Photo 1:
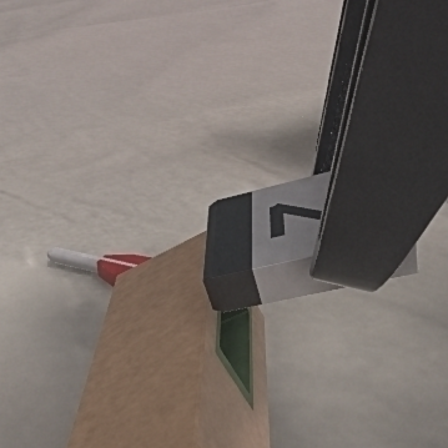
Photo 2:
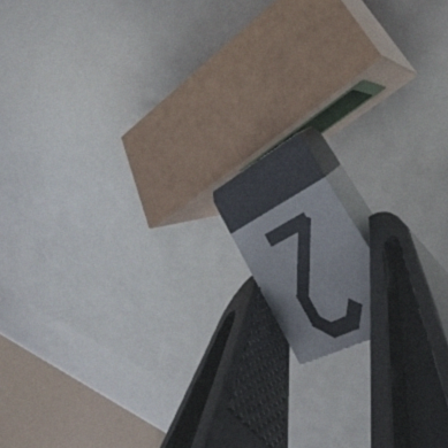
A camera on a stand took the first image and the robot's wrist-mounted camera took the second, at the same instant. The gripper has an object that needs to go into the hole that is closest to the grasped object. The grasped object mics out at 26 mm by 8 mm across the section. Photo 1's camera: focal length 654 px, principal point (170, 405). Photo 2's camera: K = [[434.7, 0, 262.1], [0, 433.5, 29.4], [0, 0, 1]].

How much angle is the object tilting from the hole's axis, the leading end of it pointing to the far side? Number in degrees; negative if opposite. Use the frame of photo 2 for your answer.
-13
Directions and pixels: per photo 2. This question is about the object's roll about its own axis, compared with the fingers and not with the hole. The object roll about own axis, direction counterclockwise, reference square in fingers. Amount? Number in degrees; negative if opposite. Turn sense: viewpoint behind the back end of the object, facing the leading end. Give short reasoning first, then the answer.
Across its leading end, its midline runs from (220, 187) to (306, 128)
Square in the fingers, that would run from (216, 189) to (309, 126)
So it's rolled about 6° counterclockwise
Answer: 6
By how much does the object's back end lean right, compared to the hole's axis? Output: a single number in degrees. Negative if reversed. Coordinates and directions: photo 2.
4
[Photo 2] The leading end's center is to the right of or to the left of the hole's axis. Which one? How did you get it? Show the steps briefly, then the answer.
Leading end at (260, 159), hole at (312, 129)
Gap along the axis ≈ 4.6 mm
Pushed straight in, it lands at (251, 139)
Its miss has a component of 59.1 px left
Scale that way ≈ 4.45 px/mm
Offset = 59.1 / 4.45 = 13.3 mm
Answer: left
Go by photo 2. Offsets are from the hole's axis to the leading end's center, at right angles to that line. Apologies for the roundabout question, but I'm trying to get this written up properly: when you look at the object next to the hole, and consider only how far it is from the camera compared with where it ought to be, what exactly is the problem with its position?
It's too close to the camera
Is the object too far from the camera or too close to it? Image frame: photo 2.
Too close to the camera, by 15.3 mm.
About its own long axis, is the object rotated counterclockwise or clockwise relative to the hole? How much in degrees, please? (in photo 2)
6 degrees counterclockwise
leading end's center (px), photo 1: (210, 255)
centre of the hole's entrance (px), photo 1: (235, 327)
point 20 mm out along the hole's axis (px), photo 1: (324, 289)
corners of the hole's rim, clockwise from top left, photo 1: (223, 267), (249, 311), (250, 395), (219, 347)
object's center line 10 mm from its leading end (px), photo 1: (262, 243)
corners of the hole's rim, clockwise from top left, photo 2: (251, 163), (352, 89), (373, 95), (279, 162)
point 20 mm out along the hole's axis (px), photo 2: (357, 208)
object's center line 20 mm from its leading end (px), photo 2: (315, 253)
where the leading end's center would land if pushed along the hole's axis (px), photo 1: (188, 266)
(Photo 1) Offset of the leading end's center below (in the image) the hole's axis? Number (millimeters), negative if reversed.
-15.1
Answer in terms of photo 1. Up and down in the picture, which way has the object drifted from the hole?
Up
